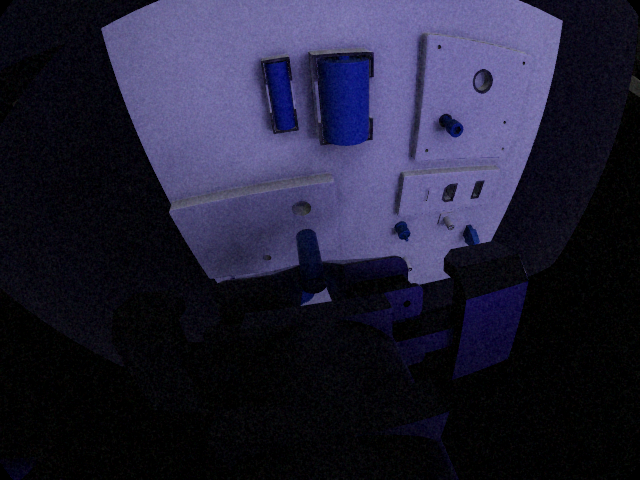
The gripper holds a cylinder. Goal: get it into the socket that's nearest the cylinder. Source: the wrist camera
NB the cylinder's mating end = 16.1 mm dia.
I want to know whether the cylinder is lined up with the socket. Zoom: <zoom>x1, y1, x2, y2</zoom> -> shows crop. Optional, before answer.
<zoom>200, 180, 370, 350</zoom>
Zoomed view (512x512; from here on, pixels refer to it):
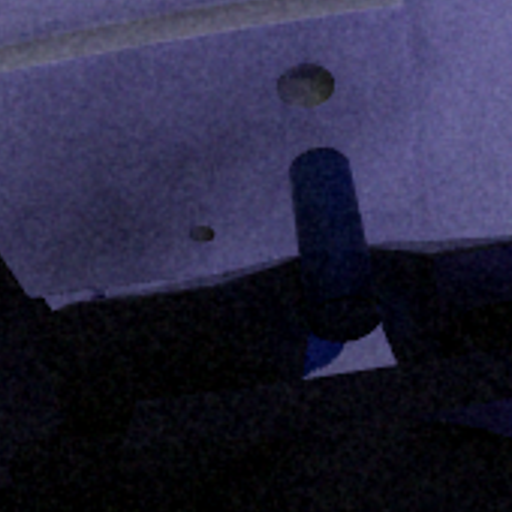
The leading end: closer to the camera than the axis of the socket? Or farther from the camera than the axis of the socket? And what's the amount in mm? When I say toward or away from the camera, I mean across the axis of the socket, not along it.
Closer, 2.3 mm
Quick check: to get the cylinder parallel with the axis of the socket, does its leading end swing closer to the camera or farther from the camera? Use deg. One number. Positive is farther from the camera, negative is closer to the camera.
-5
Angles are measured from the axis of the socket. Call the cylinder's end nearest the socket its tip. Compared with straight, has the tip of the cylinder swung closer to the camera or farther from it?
farther
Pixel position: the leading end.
(319, 170)
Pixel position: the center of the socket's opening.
(305, 87)
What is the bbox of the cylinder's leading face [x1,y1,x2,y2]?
[288, 146, 350, 193]
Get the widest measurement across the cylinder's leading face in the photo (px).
62 px
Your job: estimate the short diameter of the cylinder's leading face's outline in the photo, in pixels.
46 px
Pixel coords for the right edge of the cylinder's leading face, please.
(350, 165)
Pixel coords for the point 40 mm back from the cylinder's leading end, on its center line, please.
(338, 288)
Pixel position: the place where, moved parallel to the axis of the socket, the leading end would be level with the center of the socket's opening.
(307, 80)
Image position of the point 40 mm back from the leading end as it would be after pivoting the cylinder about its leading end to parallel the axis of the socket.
(337, 297)
